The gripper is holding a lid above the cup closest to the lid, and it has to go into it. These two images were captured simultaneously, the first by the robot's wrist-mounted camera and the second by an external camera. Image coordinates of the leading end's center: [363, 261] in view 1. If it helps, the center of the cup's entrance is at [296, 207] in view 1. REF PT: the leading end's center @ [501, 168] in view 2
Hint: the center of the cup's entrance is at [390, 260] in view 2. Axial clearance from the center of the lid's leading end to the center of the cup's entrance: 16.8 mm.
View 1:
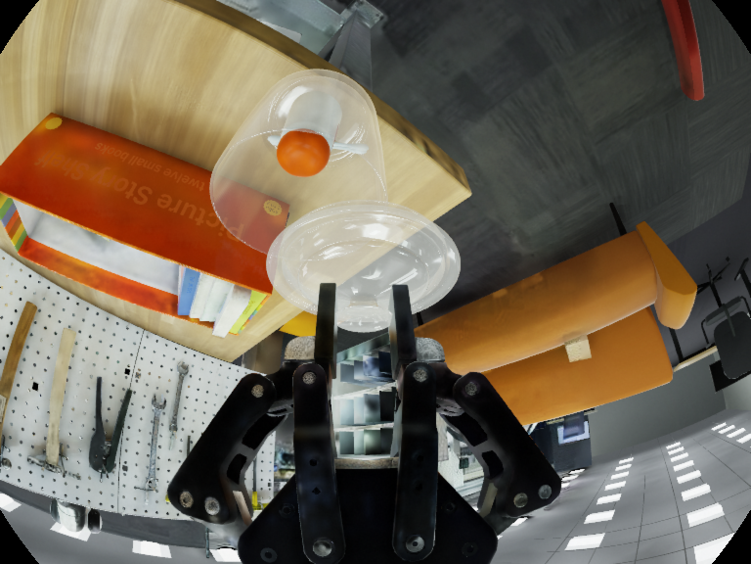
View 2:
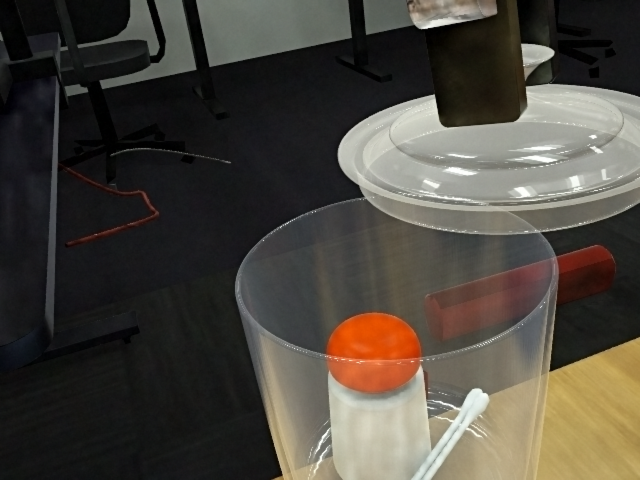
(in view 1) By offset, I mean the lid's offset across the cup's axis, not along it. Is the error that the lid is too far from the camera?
Yes
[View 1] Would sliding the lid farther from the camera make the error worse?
Yes
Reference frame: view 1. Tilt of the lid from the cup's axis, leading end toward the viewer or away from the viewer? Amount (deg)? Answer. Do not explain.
1 degree away
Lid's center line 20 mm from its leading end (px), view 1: [363, 295]
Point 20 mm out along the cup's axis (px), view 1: [289, 239]
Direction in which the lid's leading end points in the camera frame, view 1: [-0.02, -0.84, 0.55]
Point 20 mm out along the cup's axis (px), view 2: [385, 197]
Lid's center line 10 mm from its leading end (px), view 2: [500, 135]
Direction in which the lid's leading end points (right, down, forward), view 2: [0.14, 0.88, 0.46]
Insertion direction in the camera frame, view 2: [0.12, 0.87, 0.47]
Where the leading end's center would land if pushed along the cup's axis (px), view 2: [500, 219]
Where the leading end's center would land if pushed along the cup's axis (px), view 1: [363, 235]
